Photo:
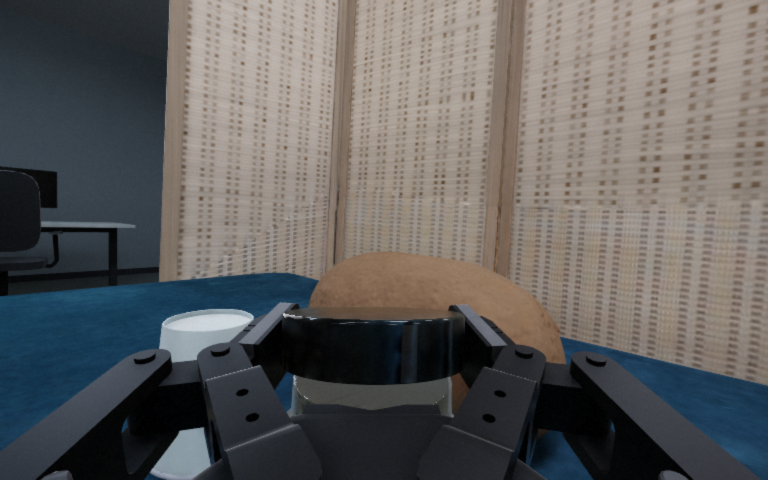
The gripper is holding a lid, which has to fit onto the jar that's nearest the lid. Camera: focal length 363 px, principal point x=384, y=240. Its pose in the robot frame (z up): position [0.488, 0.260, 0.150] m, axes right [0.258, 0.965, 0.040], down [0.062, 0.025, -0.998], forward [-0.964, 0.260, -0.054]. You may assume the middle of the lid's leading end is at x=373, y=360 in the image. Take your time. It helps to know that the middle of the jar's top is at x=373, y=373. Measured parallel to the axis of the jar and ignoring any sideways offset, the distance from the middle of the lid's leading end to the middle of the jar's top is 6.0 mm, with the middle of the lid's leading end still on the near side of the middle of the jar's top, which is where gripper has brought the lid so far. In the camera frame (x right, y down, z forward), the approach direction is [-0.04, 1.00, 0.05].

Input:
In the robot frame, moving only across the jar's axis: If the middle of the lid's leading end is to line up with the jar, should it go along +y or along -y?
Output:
+y
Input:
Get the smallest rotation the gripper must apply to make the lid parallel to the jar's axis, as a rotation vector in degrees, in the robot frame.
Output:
[1, 10, 0]
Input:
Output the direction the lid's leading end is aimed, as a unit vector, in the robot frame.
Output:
[0.18, -0.02, -0.98]
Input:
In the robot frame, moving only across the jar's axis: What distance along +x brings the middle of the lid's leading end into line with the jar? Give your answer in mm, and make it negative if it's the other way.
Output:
-3
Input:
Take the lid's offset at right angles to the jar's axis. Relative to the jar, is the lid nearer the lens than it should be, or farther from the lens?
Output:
Nearer
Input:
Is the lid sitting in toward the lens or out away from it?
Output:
in
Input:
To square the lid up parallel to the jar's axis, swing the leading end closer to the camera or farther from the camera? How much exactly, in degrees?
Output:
10 degrees farther
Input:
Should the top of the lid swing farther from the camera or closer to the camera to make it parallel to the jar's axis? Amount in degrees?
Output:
10 degrees closer
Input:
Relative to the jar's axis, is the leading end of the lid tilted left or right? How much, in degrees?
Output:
1 degree right
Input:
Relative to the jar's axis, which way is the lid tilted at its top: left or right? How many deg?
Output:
1 degree left
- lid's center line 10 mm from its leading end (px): x=373, y=332
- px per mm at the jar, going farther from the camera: 1.1
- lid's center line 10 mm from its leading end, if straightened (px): x=374, y=333
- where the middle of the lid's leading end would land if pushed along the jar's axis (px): x=372, y=377
